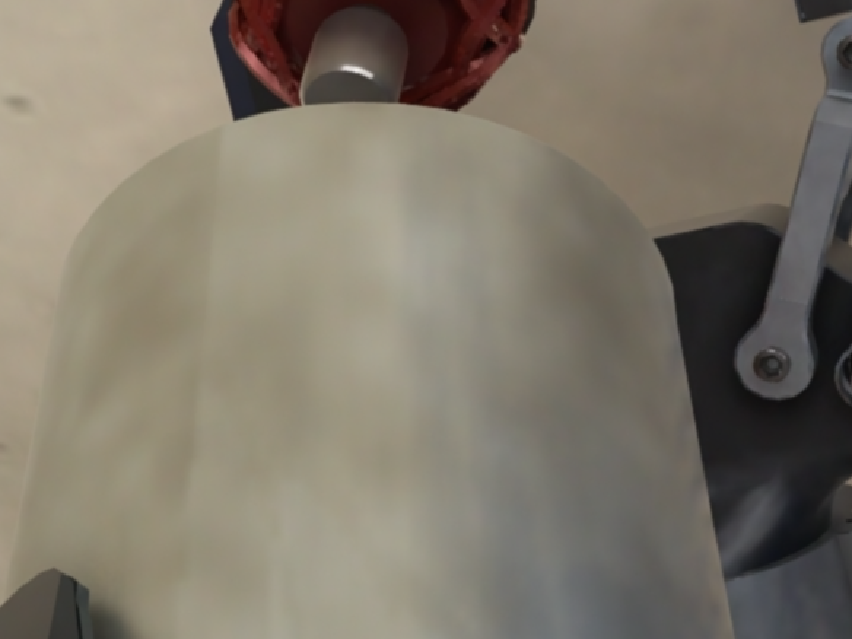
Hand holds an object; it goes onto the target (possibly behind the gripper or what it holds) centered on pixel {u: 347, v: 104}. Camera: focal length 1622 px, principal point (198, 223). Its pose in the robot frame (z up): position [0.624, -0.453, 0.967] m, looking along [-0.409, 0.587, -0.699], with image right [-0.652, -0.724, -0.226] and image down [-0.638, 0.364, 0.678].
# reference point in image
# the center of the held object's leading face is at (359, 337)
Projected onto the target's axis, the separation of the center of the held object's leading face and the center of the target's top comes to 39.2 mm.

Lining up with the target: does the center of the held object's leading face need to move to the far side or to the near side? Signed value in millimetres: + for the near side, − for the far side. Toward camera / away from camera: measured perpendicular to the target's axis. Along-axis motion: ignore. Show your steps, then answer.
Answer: Leading end at (359, 337), target at (347, 104)
Gap along the axis ≈ 39.2 mm
Pushed straight on, it lands at (413, 86)
Its miss has a component of 31.8 px to the near side
Scale that way ≈ 6.74 px/mm
Offset = 31.8 / 6.74 = 4.7 mm
Final answer: -4.7
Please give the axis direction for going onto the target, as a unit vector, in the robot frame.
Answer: [0.00, 0.00, -1.00]
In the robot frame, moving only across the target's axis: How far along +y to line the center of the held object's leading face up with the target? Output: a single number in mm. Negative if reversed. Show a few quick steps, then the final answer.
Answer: Move right ≈ -6.9 mm, along [-0.74, -0.67, 0.00]
Move to the far side ≈ 4.7 mm, along [-0.67, 0.74, 0.00]
y: -6.9 × -0.67 + 4.7 × 0.74 = 8.1 mm
Final answer: 8.1
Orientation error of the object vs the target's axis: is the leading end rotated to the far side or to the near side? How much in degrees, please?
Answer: 2° to the far side
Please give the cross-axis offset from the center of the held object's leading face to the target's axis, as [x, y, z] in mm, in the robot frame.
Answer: [1.9, 8.1, 0.0]
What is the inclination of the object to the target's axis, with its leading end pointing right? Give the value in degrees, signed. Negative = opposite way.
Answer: -9
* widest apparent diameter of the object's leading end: 620 px
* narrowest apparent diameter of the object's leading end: 420 px
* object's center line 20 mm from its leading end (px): (358, 505)
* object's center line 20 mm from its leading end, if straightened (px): (323, 502)
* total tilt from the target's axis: 9°
